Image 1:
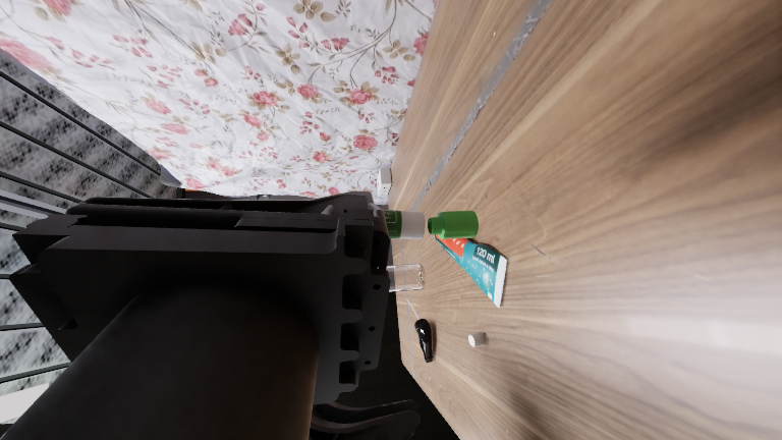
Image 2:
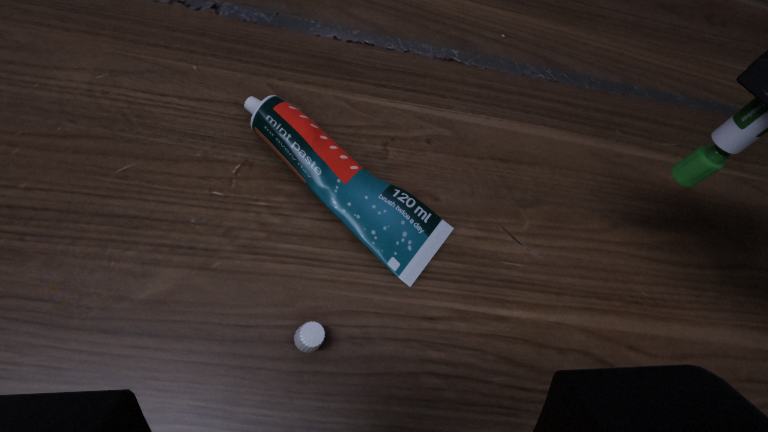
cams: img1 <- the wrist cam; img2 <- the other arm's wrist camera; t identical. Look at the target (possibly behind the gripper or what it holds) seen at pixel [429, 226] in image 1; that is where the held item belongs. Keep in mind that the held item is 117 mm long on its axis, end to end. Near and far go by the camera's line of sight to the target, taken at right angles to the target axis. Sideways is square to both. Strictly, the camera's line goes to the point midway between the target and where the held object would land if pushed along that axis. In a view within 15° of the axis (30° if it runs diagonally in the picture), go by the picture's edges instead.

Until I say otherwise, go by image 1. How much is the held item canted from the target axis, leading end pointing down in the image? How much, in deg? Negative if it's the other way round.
+5

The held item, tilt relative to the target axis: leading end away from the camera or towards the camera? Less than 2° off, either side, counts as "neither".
neither

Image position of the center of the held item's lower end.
x=421, y=225

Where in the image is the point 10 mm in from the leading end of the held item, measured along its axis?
x=405, y=225

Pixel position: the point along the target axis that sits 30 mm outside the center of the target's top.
x=380, y=228

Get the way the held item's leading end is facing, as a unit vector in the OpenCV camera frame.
[0.99, 0.05, 0.14]

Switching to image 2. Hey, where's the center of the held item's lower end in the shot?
x=724, y=143

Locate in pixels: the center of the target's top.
x=722, y=150

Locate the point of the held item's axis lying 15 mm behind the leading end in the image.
x=749, y=123

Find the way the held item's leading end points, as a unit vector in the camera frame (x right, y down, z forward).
[-0.22, 0.54, 0.81]

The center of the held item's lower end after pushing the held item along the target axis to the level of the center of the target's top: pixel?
x=717, y=147

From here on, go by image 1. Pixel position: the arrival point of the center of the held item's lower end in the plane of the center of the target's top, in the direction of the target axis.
x=428, y=225

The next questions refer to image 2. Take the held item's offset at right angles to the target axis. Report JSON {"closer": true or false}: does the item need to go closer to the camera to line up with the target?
{"closer": false}

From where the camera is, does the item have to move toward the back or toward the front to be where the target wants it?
back
